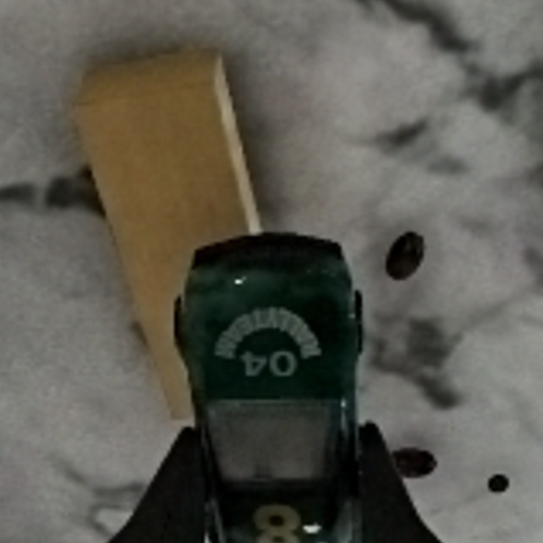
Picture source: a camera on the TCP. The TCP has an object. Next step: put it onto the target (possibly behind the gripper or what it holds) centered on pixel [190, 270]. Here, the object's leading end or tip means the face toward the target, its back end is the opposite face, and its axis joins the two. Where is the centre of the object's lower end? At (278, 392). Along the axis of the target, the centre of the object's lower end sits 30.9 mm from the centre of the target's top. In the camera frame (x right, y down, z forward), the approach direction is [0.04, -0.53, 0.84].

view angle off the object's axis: 42°
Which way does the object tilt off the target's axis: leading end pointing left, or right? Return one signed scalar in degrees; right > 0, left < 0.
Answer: 1
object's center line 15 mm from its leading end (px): (276, 457)
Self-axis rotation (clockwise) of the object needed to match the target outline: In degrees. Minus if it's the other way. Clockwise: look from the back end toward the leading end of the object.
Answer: -6
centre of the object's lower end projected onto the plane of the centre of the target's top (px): (278, 280)
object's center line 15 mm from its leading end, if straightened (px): (277, 458)
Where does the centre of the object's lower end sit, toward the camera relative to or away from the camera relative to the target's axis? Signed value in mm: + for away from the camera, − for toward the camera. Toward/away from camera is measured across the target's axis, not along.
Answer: 1.1
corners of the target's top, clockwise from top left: (67, 104), (215, 78), (294, 407), (171, 423)
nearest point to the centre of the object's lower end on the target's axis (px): (178, 381)
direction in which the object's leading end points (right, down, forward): [0.05, -0.53, 0.85]
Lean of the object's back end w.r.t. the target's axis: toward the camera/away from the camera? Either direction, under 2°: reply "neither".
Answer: neither
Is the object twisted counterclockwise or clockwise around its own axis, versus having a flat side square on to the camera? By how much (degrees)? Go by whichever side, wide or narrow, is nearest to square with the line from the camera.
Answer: counterclockwise, 5°
